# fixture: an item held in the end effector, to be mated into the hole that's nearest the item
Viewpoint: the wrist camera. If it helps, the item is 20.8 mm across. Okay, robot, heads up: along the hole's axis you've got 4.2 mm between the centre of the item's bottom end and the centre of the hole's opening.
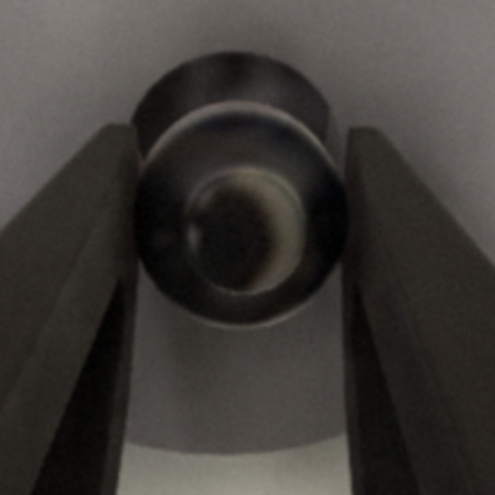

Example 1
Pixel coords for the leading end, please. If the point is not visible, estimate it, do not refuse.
(237, 203)

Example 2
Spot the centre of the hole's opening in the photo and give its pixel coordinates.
(233, 154)

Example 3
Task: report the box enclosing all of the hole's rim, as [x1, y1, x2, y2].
[124, 51, 339, 253]

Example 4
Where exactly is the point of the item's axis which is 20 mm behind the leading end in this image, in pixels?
(241, 220)

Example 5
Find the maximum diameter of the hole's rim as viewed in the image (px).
216 px

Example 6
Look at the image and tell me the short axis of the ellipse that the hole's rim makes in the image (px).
201 px

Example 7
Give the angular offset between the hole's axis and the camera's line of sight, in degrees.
21°

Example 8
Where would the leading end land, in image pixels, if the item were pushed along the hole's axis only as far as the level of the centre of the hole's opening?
(236, 187)

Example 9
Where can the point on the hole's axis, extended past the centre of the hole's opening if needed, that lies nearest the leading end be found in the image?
(234, 169)

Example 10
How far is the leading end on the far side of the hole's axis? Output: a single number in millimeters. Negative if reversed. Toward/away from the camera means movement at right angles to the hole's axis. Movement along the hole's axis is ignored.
4

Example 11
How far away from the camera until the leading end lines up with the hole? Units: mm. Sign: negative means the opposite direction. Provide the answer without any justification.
-4

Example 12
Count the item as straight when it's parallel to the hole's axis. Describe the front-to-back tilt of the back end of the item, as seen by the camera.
Leaning toward the camera

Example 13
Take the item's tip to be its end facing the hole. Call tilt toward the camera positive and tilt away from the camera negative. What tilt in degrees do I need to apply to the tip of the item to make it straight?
+19°
